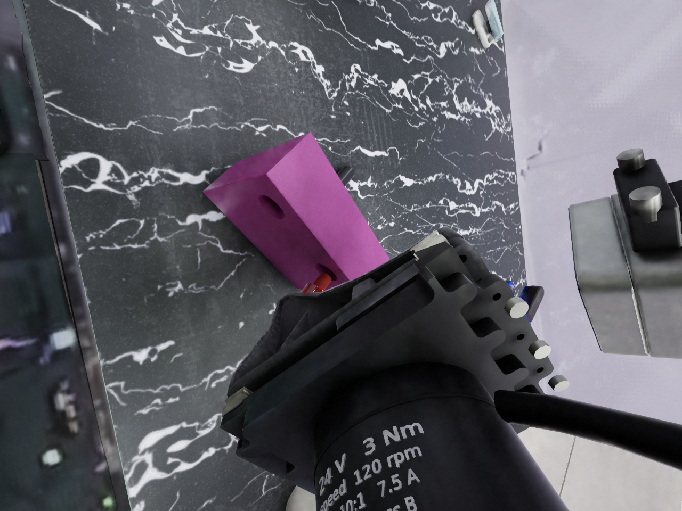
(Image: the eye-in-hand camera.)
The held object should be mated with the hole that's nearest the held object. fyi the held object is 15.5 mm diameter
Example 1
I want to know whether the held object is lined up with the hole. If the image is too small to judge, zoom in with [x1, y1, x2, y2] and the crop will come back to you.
[280, 220, 380, 320]
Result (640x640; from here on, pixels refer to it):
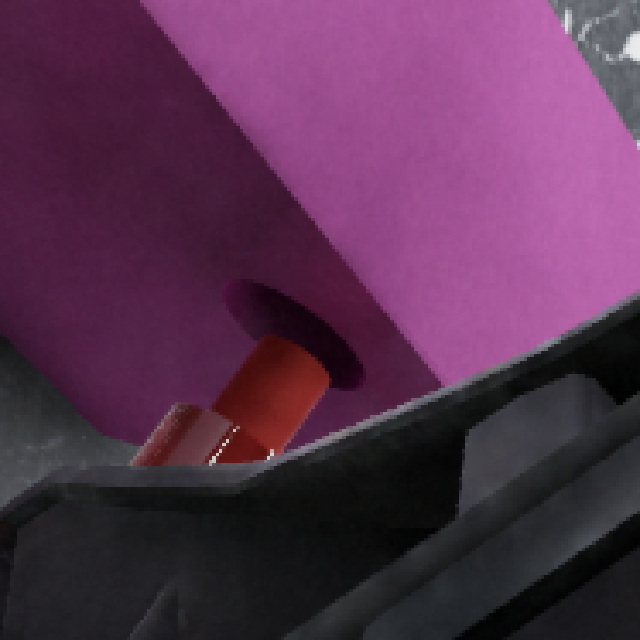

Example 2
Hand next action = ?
Move the held object 0.2 cm left and 0.3 cm farther from the camera. Then guide it straight in.

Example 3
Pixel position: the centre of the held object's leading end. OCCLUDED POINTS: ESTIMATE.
(295, 361)

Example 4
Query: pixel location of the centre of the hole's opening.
(293, 335)

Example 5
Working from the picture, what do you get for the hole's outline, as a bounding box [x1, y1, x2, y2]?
[222, 278, 365, 390]

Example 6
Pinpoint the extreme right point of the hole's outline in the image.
(363, 386)

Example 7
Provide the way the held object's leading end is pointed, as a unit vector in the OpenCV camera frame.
[0.53, -0.73, 0.43]

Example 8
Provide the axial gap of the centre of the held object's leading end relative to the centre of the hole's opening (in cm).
0.3 cm

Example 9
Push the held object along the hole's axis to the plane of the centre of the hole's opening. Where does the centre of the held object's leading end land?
(312, 337)

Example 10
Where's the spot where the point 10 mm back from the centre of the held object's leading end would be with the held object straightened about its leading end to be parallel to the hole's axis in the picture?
(242, 432)
